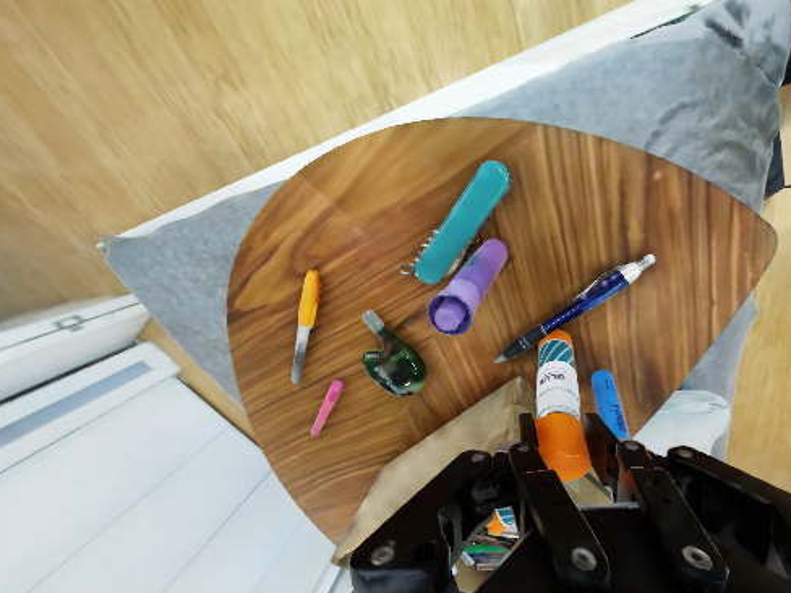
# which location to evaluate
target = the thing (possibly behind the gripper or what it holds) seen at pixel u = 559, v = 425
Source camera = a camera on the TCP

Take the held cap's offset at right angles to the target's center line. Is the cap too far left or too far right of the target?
left
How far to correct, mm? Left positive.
-1.7 mm
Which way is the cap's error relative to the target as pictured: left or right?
Left
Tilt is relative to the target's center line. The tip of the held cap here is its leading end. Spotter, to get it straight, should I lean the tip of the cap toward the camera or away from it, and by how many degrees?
Away from the camera, 10°
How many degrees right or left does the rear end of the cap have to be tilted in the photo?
7° left.
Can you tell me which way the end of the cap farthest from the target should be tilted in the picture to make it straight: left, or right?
Left
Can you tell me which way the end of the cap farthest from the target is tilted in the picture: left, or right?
Right
